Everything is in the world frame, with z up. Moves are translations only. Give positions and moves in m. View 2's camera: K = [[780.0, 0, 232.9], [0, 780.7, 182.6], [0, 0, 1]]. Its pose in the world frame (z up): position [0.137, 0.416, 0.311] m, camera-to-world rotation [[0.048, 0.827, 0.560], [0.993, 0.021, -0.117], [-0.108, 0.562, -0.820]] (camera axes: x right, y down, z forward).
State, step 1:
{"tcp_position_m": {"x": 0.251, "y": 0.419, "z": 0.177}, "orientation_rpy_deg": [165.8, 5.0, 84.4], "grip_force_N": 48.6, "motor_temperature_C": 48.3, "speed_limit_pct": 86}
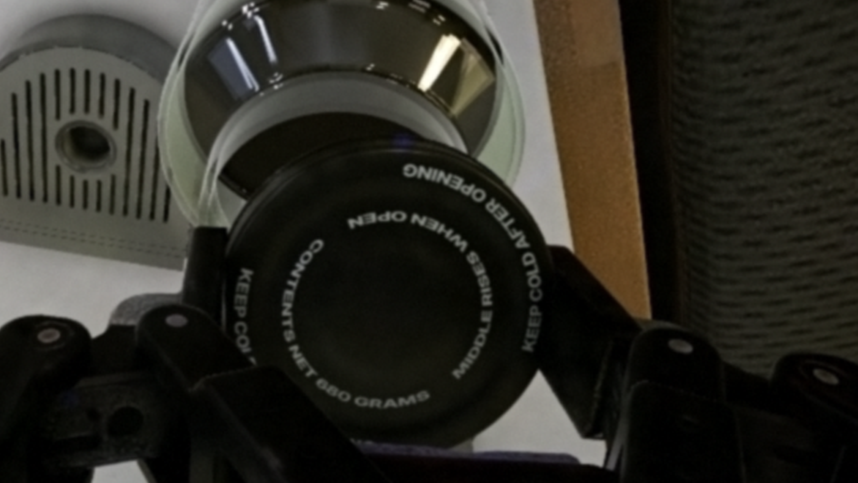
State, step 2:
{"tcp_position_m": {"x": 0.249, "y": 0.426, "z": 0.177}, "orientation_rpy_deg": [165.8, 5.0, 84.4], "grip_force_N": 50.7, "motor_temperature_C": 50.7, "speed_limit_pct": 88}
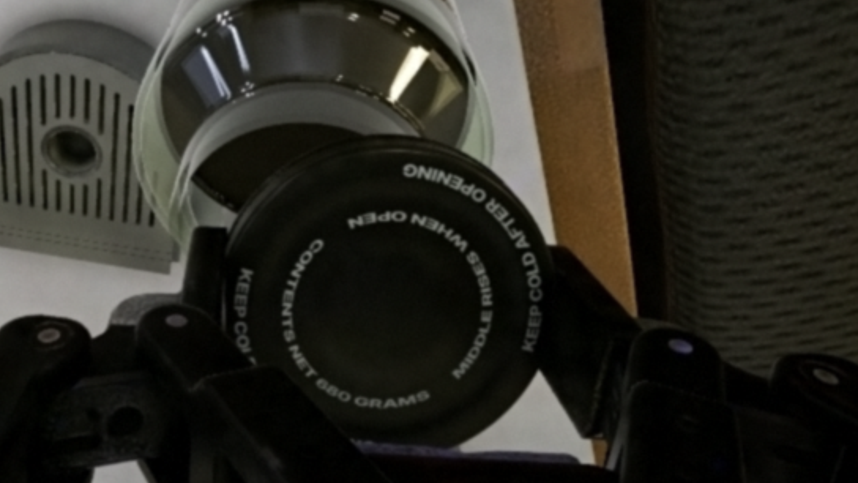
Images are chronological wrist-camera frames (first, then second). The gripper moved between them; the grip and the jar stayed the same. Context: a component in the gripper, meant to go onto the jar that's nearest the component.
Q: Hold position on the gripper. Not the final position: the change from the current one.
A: {"x": 0.000, "y": 0.000, "z": 0.000}
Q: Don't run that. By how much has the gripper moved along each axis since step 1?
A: {"x": -0.002, "y": 0.007, "z": 0.000}
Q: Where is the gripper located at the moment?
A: {"x": 0.249, "y": 0.426, "z": 0.177}
